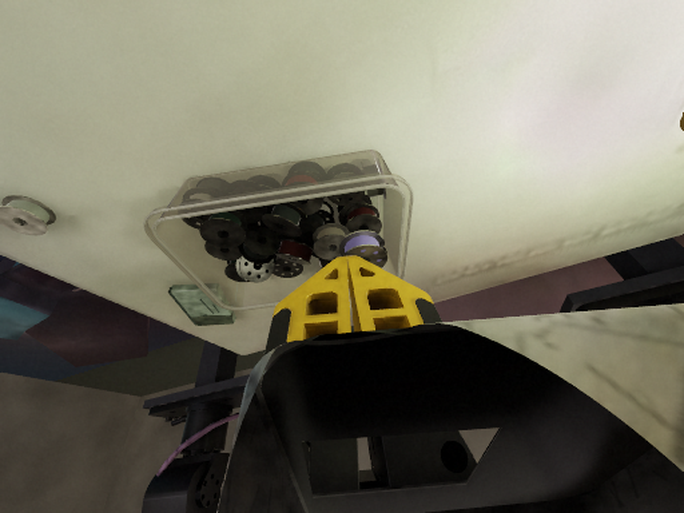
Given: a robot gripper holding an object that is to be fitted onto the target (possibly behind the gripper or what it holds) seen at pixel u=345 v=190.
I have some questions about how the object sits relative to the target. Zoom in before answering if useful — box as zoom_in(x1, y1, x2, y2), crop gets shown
zoom_in(260, 140, 420, 300)
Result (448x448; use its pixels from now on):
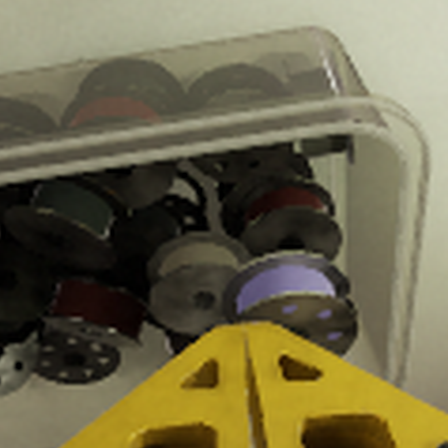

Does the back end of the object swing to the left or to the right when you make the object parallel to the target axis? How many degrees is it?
1° left

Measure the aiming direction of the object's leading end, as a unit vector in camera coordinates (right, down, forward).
[-0.10, -0.77, 0.63]

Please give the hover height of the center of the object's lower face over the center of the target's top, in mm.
33.8

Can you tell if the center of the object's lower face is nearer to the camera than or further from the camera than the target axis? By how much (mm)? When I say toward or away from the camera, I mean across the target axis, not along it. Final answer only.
6.4 mm further

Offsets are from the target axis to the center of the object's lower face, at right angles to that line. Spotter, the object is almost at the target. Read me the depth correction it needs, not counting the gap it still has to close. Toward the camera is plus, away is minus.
+6.4 mm

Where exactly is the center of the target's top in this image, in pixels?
(240, 139)

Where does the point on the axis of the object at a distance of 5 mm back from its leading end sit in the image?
(288, 319)

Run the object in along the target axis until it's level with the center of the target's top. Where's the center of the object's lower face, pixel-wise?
(260, 163)

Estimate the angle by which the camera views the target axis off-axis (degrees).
38

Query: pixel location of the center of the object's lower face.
(284, 296)

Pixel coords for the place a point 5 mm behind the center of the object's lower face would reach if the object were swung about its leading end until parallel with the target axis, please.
(288, 319)
